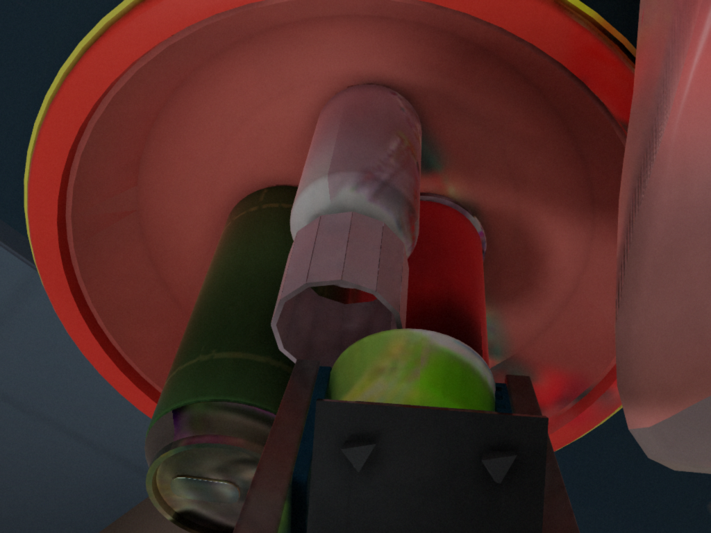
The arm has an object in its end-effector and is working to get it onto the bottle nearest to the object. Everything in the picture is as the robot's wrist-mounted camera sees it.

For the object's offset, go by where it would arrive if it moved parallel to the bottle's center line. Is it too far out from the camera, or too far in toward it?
Too far out from the camera, 2 mm.
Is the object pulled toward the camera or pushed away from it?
pushed
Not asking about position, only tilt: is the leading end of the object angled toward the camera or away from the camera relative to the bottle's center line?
toward
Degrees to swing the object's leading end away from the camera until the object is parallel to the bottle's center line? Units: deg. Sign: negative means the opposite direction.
1.6
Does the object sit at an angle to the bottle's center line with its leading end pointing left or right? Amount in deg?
left, 0.2°
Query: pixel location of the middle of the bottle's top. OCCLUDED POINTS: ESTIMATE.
(337, 332)
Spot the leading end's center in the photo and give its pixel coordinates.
(411, 386)
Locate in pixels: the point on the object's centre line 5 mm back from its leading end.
(410, 402)
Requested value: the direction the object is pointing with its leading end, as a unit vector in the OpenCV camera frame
[0.09, -0.63, 0.77]
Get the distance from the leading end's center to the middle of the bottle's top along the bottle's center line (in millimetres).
14 mm
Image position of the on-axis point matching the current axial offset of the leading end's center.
(331, 371)
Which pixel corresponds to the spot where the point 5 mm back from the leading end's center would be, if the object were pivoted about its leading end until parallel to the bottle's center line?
(410, 402)
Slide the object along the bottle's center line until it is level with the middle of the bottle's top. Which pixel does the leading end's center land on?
(413, 346)
